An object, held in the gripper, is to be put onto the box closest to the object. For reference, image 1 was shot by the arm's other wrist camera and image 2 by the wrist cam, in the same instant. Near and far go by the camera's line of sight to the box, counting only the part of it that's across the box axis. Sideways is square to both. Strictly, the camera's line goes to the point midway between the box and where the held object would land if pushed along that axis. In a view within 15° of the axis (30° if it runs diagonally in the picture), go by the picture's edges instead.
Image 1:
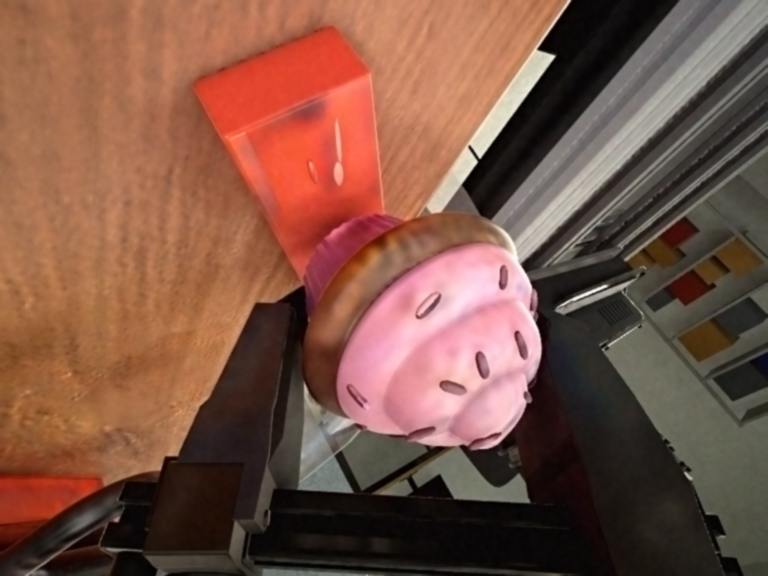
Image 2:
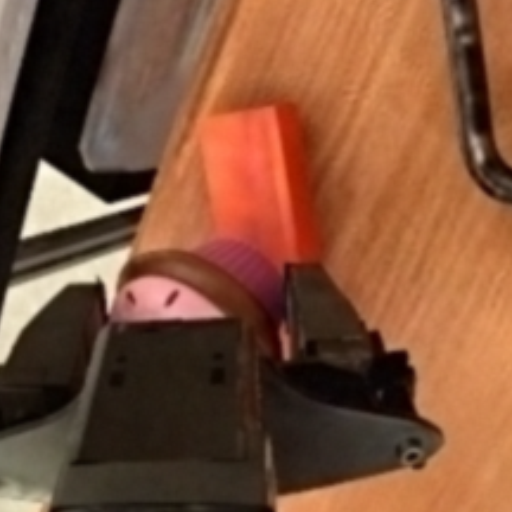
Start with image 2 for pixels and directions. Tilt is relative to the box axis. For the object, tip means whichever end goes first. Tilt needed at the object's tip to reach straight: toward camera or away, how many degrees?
Away, 13°

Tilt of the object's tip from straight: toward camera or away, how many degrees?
Toward, 13°

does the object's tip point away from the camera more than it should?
no

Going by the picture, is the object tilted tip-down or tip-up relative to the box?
tip-up

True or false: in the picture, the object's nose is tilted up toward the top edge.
True

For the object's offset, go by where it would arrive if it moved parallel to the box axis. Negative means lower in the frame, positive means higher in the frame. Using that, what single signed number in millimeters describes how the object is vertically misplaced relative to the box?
-2.4 mm

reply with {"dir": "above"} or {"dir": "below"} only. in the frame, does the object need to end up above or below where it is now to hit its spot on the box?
{"dir": "above"}

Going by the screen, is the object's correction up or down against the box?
The correction is up on the screen.
